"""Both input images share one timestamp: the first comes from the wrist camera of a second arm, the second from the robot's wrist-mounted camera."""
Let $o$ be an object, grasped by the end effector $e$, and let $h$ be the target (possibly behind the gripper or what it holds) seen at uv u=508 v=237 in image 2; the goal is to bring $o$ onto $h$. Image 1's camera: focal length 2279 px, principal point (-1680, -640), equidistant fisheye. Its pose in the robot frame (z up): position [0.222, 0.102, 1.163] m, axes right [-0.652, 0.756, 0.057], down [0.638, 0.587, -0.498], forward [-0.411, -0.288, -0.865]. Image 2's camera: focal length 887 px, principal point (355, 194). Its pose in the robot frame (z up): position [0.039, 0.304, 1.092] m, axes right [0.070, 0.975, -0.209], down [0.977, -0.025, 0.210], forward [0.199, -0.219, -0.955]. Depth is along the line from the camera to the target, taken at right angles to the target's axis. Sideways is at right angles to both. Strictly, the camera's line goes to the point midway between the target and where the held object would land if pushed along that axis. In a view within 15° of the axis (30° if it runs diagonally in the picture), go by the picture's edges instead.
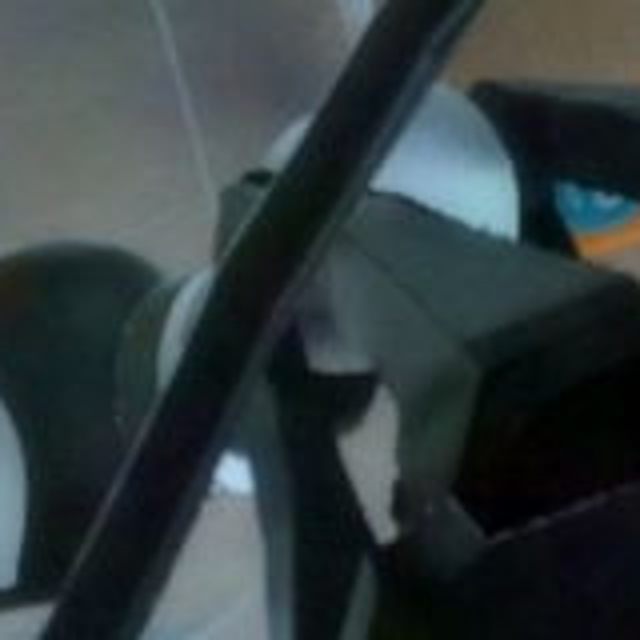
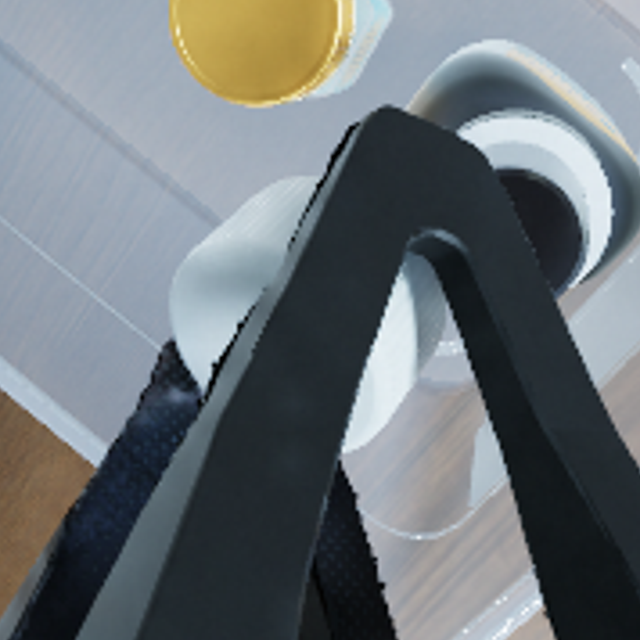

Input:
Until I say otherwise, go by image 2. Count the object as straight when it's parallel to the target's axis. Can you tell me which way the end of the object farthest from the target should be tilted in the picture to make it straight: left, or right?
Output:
Right

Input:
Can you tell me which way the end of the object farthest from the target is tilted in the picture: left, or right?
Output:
Left

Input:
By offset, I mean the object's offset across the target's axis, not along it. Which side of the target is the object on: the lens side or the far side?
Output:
the far side

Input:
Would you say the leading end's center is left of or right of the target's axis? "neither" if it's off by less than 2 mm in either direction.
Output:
left

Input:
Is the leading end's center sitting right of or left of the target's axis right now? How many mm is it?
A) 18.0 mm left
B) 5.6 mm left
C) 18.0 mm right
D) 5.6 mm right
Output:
A

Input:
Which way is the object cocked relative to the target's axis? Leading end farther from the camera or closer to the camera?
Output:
closer

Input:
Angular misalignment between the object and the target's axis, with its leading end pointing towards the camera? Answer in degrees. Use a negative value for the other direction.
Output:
22
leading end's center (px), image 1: (348, 237)
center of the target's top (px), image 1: (336, 349)
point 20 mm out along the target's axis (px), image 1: (459, 313)
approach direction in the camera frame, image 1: [-0.06, 0.50, 0.87]
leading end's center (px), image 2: (337, 281)
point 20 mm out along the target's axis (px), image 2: (500, 280)
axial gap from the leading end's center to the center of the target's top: 17.2 mm
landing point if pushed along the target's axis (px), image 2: (364, 245)
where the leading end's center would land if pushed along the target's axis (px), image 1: (243, 271)
